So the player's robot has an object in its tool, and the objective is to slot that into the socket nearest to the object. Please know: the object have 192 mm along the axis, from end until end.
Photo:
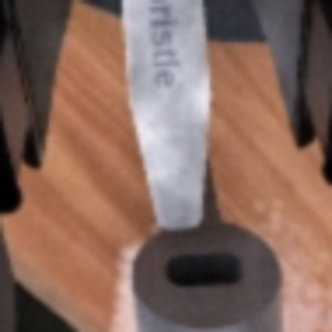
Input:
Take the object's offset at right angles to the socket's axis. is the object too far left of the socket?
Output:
yes
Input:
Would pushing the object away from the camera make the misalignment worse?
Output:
Yes
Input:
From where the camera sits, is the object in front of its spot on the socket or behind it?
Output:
behind
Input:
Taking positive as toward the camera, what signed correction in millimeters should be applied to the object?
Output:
+7 mm
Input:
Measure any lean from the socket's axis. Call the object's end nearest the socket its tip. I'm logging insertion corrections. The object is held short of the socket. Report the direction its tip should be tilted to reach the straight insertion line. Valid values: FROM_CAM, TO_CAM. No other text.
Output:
TO_CAM
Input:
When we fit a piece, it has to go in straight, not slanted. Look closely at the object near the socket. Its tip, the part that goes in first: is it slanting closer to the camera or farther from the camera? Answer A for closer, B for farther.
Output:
B
